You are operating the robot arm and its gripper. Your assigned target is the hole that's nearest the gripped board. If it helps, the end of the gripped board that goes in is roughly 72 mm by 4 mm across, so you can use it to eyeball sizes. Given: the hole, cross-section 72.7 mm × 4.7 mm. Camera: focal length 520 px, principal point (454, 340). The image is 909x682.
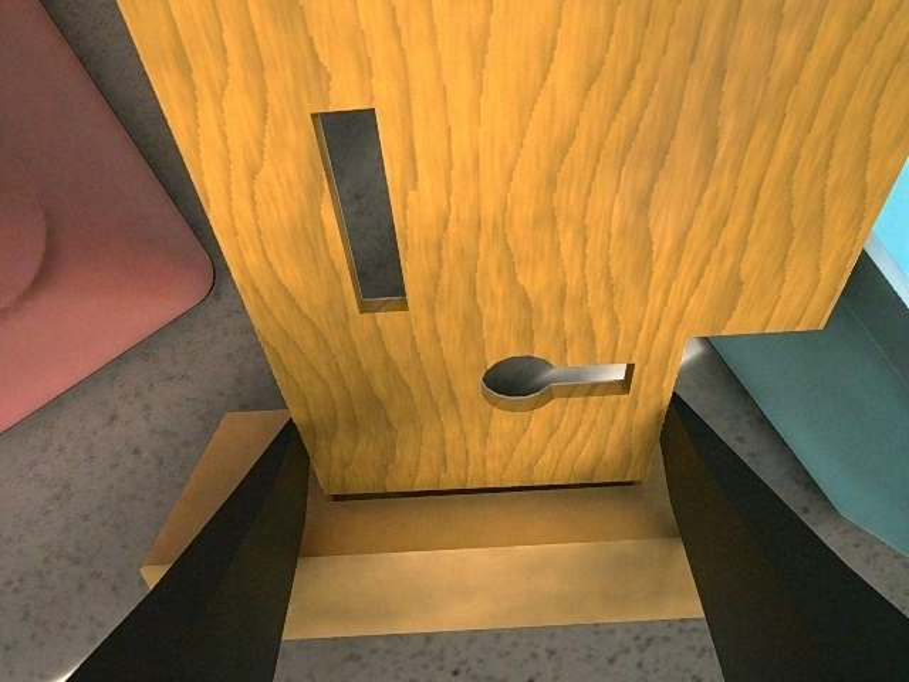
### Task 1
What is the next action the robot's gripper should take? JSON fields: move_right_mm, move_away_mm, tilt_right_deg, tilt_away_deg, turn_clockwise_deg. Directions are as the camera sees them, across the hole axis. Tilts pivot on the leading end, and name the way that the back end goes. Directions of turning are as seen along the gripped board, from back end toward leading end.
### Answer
{"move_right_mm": 0.0, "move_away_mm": 2.2, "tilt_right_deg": 1, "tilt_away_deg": 10, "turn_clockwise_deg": -2}
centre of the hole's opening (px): (483, 485)
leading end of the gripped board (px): (483, 480)
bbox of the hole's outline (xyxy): [325, 470, 643, 502]
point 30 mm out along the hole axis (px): (480, 380)
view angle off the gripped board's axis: 34.3°
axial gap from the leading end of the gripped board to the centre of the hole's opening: 3.9 mm
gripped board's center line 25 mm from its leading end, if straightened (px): (481, 391)
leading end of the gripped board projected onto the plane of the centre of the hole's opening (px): (483, 492)
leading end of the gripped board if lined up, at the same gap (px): (483, 473)
